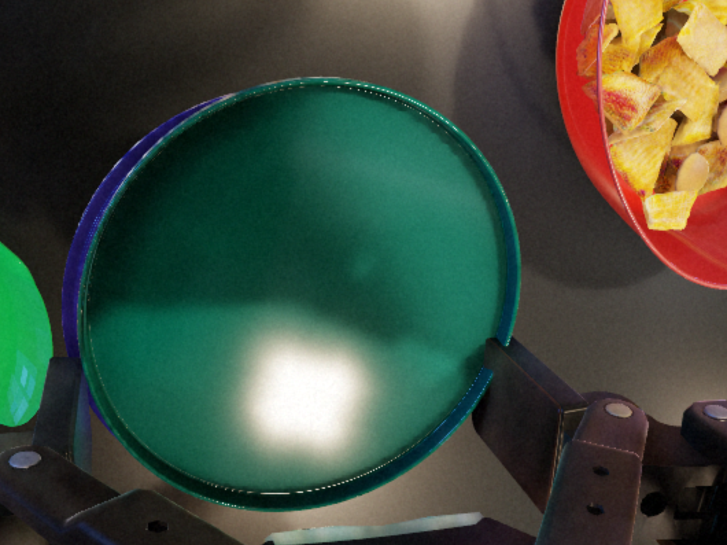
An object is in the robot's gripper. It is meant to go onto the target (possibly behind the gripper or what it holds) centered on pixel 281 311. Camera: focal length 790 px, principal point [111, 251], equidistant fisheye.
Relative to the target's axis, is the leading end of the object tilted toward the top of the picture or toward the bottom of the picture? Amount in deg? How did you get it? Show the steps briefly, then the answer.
Leading end at [305, 303]
10 mm back along its center line: [317, 322]
If it were straight, that would be at [318, 321]
The difference has a component of 0.9 px toward the bottom of the picture
At about 5.09 px/mm, that's 0.9 / 5.09 = 0.2 mm
Its back end leans asin(0.2 / 10) = 1° that way, so its leading end points toward the top of the picture
=> 1 degree up

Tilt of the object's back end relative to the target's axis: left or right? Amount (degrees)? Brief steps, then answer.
Leading end at [305, 303]
10 mm back along its center line: [317, 322]
If it were straight, that would be at [318, 321]
The difference has a component of 0.8 px left
At about 5.16 px/mm, that's 0.8 / 5.16 = 0.2 mm
Its back end leans asin(0.2 / 10) = 1° that way, so its leading end points right
=> 1 degree left

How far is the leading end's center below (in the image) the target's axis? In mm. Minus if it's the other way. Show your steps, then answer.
Leading end at [305, 303], target at [281, 311]
Gap along the axis ≈ 3.8 mm
Pushed straight on, it lands at [301, 297]
Its miss has a component of 13.3 px toward the top of the picture
Scale that way ≈ 4.71 px/mm
Offset = 13.3 / 4.71 = 2.8 mm
=> -2.8

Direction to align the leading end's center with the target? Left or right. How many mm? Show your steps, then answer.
Leading end at [305, 303], target at [281, 311]
Gap along the axis ≈ 3.8 mm
Pushed straight on, it lands at [301, 297]
Its miss has a component of 19.1 px right
Scale that way ≈ 4.8 px/mm
Offset = 19.1 / 4.8 = 4.0 mm
=> 4.0 mm left

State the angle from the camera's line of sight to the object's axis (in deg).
24

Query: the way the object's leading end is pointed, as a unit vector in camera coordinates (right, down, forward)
[0.01, -0.28, 0.96]

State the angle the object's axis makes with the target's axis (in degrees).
1
